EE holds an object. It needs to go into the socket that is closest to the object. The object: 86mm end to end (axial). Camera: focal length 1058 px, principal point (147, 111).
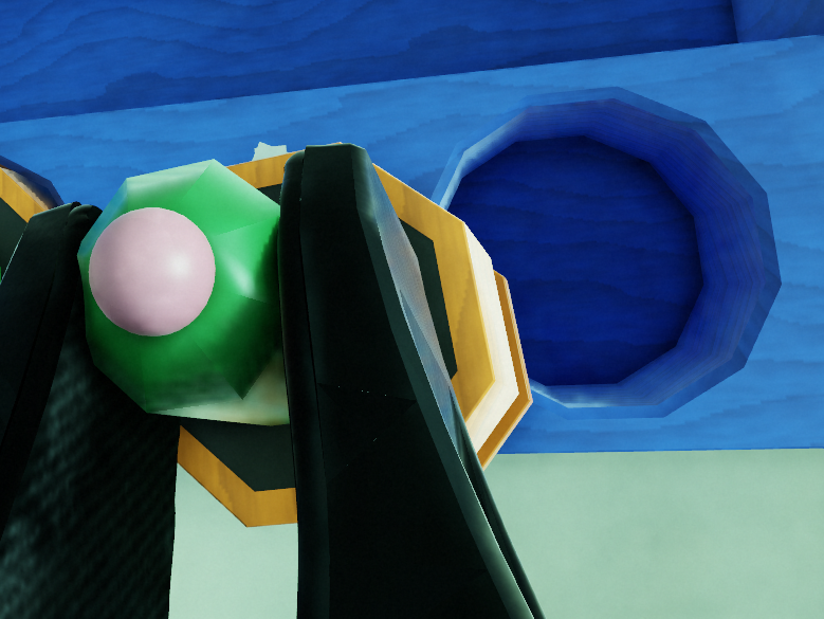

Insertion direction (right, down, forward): [0.27, 0.16, 0.95]
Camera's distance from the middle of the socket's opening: 16.7 cm
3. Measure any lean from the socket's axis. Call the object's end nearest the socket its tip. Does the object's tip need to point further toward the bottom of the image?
No
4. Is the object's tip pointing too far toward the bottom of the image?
Yes
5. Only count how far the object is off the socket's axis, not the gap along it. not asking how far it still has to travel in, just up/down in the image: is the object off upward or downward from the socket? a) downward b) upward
a
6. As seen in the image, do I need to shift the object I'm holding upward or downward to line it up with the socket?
upward
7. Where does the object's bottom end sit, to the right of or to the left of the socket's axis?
Left
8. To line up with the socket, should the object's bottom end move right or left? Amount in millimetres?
30.7 mm right
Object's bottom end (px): (377, 360)
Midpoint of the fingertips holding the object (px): (221, 244)
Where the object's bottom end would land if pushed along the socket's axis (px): (379, 358)
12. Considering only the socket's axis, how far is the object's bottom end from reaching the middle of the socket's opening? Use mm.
Hard to tell when looking along the axis: about 0 to 8 mm. A side view would settle it.
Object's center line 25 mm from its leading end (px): (333, 343)
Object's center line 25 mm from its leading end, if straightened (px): (363, 372)
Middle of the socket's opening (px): (593, 250)
